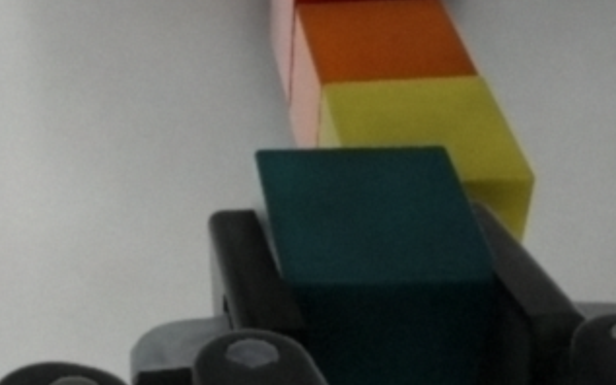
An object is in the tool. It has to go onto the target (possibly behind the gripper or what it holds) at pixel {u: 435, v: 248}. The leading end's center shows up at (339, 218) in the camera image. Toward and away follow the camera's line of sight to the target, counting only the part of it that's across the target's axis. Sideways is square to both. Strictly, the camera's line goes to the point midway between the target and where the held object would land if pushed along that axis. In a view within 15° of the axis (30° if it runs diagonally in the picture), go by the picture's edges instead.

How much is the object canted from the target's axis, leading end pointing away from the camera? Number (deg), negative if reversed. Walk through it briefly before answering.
Leading end at (339, 218)
20 mm back along its center line: (371, 325)
If it were straight, that would be at (370, 326)
The difference has a component of 1.1 px closer to the camera
At about 5.63 px/mm, that's 1.1 / 5.63 = 0.2 mm
Its tail end leans asin(0.2 / 20) = 1° that way, so its leading end points farther from the camera
=> 1

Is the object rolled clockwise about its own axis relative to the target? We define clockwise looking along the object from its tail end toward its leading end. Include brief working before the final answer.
Across its leading end, its midline runs from (247, 220) to (432, 216)
Matched to the target, that would run from (247, 223) to (432, 214)
So it's rolled about 2° clockwise
=> Yes

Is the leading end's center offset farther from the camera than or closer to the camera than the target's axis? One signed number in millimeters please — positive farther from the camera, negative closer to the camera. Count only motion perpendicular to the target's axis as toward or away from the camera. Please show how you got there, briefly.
Leading end at (339, 218), target at (435, 248)
Gap along the axis ≈ 6.3 mm
Pushed straight on, it lands at (331, 189)
Its miss has a component of 86.1 px closer to the camera
Scale that way ≈ 5.12 px/mm
Offset = 86.1 / 5.12 = 16.8 mm
=> -16.8

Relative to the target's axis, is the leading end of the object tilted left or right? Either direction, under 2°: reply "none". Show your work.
Leading end at (339, 218)
20 mm back along its center line: (371, 325)
If it were straight, that would be at (370, 326)
The difference has a component of 1.2 px right
At about 8.21 px/mm, that's 1.2 / 8.21 = 0.1 mm
Its tail end leans asin(0.1 / 20) = 0° that way
=> none

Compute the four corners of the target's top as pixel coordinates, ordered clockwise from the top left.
(353, 184), (539, 175), (511, 307), (340, 315)

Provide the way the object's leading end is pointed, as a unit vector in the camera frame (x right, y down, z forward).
[-0.01, -0.56, 0.83]

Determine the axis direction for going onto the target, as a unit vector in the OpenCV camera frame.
[0.00, -0.57, 0.82]

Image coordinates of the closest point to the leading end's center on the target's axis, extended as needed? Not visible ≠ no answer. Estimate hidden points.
(447, 278)

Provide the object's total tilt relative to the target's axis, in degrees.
1°
